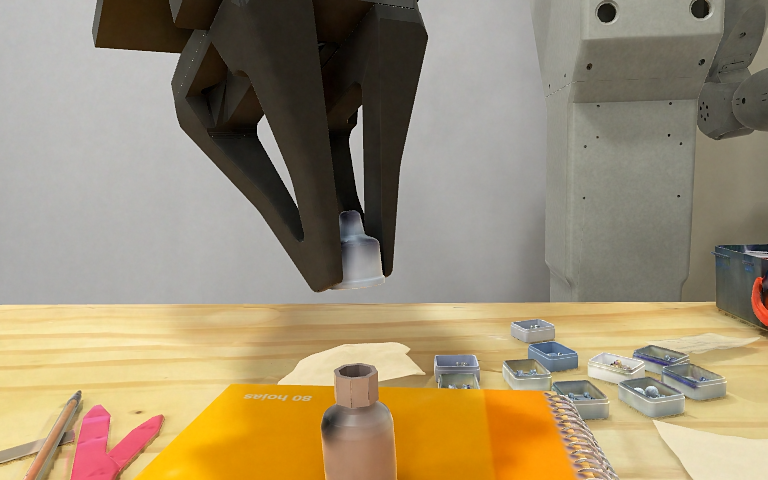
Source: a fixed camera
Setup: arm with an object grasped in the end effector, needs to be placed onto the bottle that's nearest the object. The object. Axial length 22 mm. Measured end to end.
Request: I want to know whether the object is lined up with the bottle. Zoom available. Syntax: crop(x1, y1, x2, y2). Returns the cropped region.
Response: crop(200, 160, 500, 460)
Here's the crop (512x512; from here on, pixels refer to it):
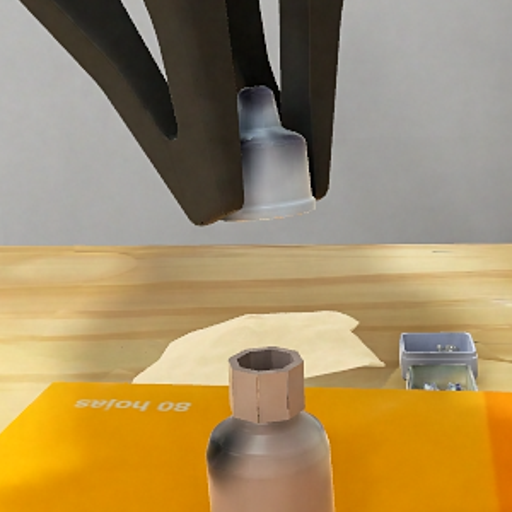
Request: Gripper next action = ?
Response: Swing the object's upper end 4° to the right and 6° toward the viewer, pivoting on its lower end. Move the object 1.2 mm to the left and 8.5 mm toward the viewer. Then guide it straight on.
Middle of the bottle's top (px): (265, 359)
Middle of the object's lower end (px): (267, 214)
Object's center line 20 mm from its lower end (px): (254, 99)
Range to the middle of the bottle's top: 16.1 cm
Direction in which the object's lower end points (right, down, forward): [0.11, 0.99, 0.03]
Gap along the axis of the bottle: 23.0 mm
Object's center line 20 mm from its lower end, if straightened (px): (263, 99)
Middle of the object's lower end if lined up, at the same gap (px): (261, 225)
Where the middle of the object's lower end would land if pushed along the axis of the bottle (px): (271, 342)
